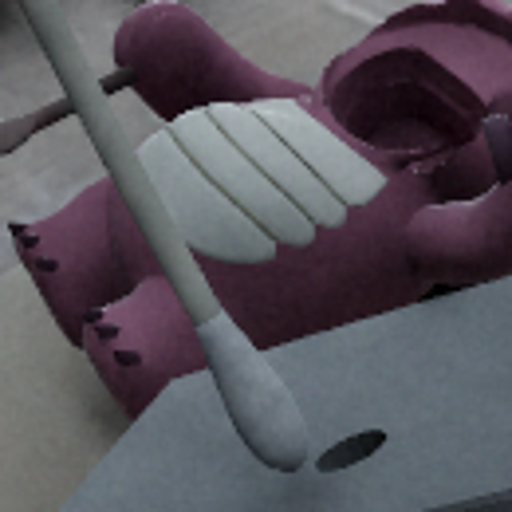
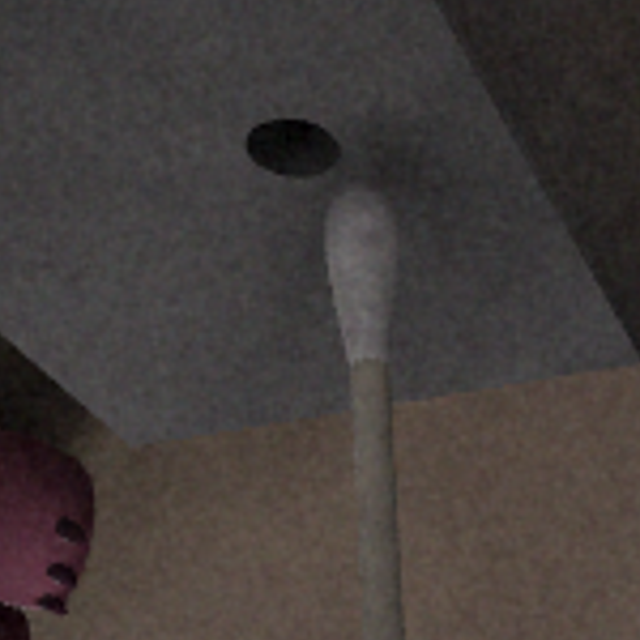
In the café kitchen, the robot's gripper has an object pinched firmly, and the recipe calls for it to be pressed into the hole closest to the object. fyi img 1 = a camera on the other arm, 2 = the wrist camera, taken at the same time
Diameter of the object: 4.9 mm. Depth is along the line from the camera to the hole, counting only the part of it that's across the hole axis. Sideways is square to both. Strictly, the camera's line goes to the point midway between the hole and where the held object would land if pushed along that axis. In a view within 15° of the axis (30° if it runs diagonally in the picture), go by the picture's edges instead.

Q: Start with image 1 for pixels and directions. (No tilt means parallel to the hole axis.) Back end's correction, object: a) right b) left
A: a

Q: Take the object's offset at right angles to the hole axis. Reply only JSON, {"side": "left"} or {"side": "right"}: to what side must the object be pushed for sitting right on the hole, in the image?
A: {"side": "right"}

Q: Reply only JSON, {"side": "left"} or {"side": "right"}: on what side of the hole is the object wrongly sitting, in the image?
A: {"side": "left"}

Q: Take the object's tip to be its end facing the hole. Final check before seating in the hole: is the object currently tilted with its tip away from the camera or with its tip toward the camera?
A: It is tilted with its tip 3° away from the camera.

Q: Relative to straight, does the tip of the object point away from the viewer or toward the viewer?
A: away

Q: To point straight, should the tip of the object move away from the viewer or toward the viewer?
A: toward

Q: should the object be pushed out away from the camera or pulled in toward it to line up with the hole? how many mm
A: pushed out away from the camera, 2 mm
